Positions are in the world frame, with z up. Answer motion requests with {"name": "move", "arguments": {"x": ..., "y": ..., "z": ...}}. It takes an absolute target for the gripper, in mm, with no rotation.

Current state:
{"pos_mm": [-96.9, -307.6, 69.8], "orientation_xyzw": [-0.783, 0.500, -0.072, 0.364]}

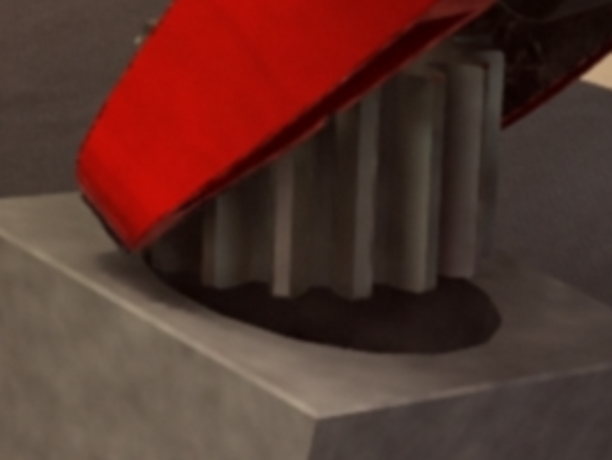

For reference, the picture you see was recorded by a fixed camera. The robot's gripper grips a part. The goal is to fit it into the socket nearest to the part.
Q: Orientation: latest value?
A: [-0.783, 0.500, -0.072, 0.364]
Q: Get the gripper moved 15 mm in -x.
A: {"name": "move", "arguments": {"x": -111.9, "y": -307.6, "z": 69.8}}
